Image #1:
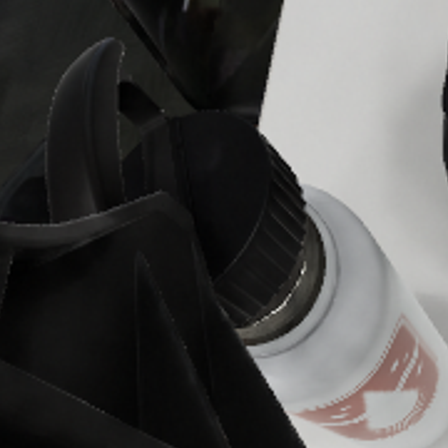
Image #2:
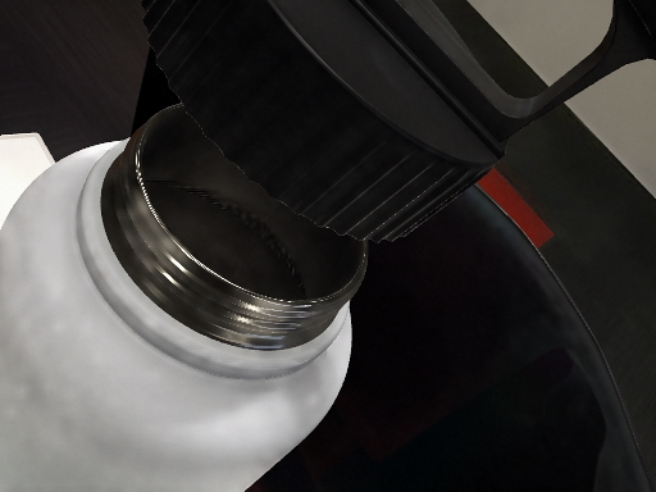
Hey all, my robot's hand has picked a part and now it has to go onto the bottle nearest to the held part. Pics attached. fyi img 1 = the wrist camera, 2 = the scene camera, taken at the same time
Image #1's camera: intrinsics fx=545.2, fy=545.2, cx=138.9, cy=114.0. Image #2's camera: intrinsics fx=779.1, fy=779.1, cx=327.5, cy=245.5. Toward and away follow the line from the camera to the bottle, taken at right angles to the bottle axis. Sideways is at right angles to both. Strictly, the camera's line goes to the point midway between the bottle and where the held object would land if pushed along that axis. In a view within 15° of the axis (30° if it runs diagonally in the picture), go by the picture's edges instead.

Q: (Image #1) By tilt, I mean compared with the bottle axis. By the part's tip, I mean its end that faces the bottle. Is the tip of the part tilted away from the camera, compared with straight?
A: No
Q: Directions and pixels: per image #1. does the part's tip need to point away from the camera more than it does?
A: yes
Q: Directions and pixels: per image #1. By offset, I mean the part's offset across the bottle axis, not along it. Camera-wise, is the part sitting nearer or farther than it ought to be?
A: nearer
